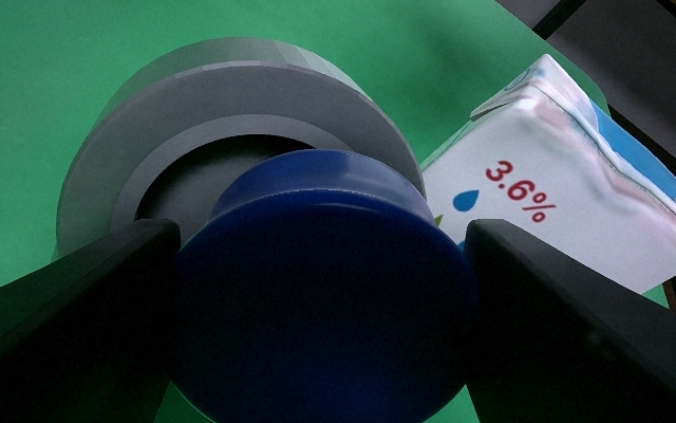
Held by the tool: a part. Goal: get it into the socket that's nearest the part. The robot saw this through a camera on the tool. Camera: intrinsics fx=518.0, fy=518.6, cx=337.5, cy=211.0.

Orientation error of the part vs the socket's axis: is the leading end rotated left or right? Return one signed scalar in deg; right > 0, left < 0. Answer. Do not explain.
11
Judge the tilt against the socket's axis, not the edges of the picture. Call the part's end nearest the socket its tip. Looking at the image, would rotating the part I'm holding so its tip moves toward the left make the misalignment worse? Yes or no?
No
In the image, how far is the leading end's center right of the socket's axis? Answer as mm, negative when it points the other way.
11
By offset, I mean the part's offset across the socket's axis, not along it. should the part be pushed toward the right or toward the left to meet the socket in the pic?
toward the left
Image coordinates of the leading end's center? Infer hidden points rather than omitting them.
(321,256)
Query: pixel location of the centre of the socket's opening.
(256,246)
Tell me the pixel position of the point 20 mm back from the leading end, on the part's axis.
(321,331)
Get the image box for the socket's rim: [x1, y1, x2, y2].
[131, 134, 370, 338]
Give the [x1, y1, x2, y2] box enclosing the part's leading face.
[204, 147, 438, 343]
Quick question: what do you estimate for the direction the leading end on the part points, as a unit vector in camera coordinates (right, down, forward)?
[-0.02, -0.49, 0.87]
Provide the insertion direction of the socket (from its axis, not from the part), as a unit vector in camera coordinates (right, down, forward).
[-0.22, -0.46, 0.86]
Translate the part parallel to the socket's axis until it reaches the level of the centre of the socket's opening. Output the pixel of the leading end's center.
(314,236)
